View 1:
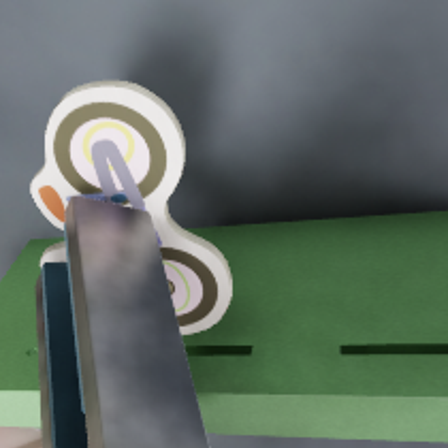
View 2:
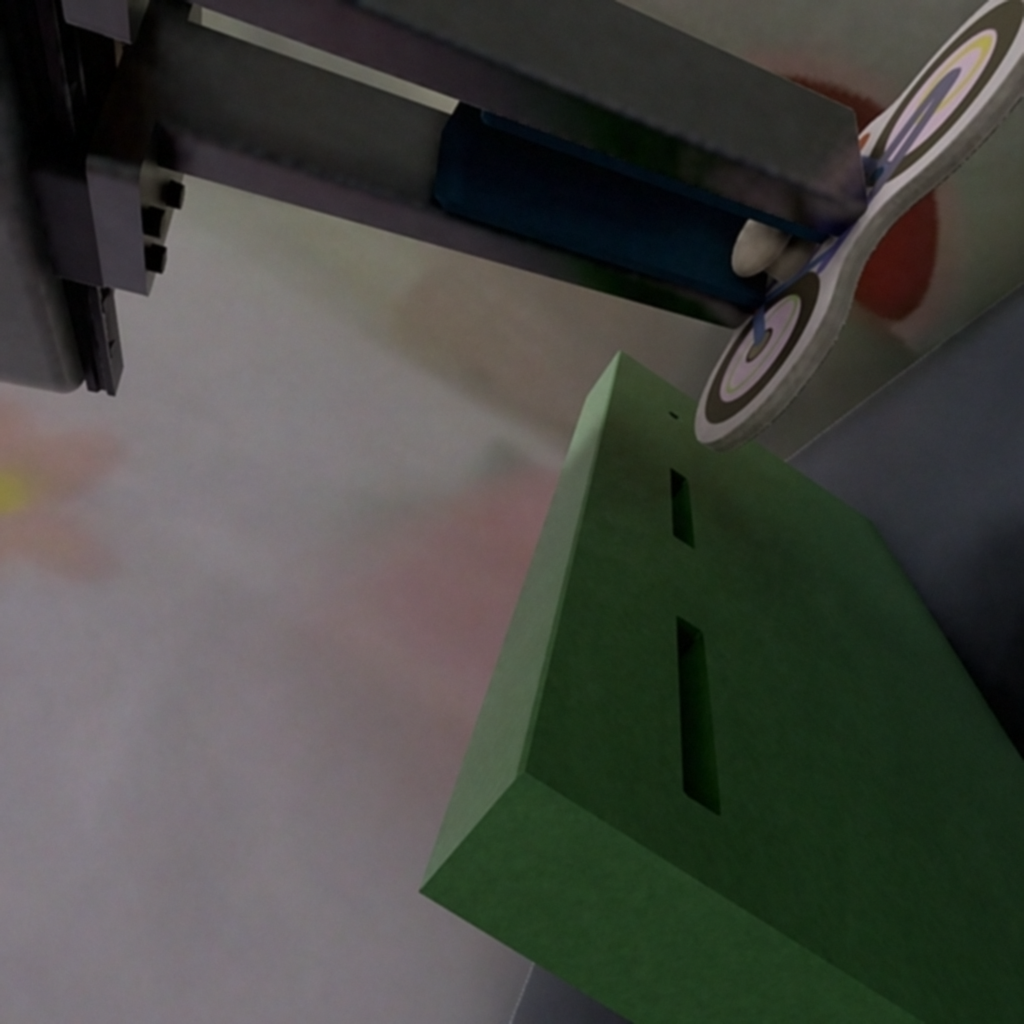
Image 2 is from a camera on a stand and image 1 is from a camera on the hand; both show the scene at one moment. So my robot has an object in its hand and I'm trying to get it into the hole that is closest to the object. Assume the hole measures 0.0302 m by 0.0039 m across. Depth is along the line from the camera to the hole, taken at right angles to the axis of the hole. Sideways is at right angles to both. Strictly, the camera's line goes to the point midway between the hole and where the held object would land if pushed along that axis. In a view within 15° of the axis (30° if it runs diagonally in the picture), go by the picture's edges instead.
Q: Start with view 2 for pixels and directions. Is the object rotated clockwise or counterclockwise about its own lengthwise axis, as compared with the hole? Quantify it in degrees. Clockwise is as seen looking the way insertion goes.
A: 6° counterclockwise
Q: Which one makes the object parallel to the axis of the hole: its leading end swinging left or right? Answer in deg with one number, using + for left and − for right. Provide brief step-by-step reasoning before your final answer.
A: Leading end at (703, 442)
50 mm back along its center line: (934, 138)
If it were straight, that would be at (941, 141)
The difference has a component of 7.4 px left
At about 7.74 px/mm, that's 7.4 / 7.74 = 1.0 mm
Its back end leans asin(1.0 / 50) = 1° that way, so its leading end points right
Answer: 1
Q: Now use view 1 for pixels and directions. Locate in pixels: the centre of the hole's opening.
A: (198, 350)
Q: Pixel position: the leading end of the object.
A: (187, 331)
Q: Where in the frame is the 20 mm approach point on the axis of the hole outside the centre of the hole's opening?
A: (182, 294)
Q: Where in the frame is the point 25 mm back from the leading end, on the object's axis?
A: (161, 255)
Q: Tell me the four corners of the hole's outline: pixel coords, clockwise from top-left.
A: (150, 346), (253, 345), (250, 355), (146, 355)
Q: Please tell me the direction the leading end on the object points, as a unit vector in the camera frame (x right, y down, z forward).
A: [0.26, 0.79, 0.56]
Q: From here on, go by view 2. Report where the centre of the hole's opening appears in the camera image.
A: (681, 504)
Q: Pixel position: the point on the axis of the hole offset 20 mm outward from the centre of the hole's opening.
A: (762, 404)
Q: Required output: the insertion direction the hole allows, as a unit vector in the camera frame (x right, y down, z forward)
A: [-0.52, 0.75, 0.40]
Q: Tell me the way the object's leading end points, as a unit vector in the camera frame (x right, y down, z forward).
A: [-0.51, 0.76, 0.39]
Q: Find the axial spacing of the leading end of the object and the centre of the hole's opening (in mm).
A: 10.3
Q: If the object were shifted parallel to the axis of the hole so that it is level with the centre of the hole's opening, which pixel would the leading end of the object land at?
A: (663, 492)
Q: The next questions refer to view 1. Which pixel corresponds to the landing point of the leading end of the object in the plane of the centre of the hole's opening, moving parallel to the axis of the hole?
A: (195, 359)
